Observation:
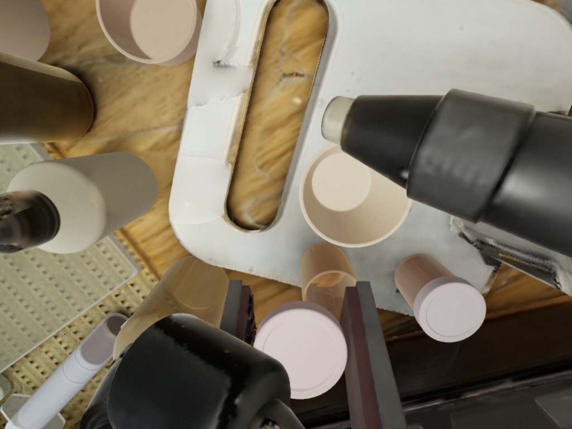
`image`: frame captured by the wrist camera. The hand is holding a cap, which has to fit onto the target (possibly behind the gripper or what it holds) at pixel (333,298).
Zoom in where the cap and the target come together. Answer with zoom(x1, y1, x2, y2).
zoom(170, 210, 370, 410)
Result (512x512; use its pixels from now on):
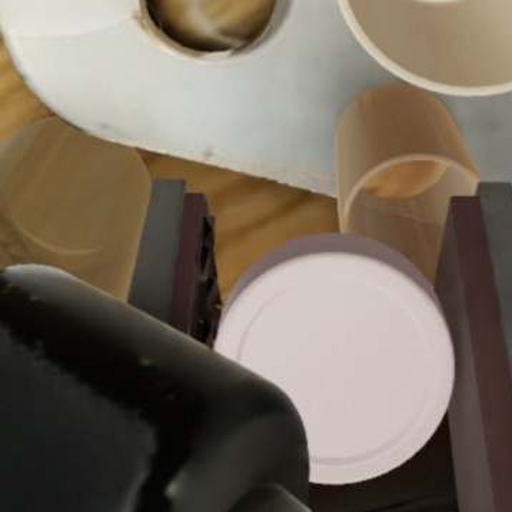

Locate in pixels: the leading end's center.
[332, 343]

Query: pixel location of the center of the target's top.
[417, 226]

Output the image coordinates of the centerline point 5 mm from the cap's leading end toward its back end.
[332, 367]

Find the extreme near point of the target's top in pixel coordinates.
[405, 154]

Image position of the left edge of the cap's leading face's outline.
[218, 362]

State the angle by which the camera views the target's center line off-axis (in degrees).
30 deg

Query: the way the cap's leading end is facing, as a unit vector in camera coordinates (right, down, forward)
[0.02, -0.08, 1.00]

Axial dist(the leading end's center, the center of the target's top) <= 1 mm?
No

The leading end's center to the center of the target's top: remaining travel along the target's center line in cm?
3.0 cm

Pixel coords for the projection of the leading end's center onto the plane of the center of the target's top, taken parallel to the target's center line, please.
[322, 207]

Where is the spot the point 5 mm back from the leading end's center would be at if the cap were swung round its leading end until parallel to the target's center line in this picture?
[334, 376]

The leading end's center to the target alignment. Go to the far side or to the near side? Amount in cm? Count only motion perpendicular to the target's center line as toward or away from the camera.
Far side, 0.5 cm

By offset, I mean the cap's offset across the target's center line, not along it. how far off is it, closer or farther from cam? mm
closer, 5 mm

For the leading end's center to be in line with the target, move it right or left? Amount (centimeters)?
Right, 1.2 cm

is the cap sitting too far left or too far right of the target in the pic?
too far left

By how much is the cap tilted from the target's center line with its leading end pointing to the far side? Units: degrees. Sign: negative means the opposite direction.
10

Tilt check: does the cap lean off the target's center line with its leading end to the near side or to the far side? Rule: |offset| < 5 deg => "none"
Far side
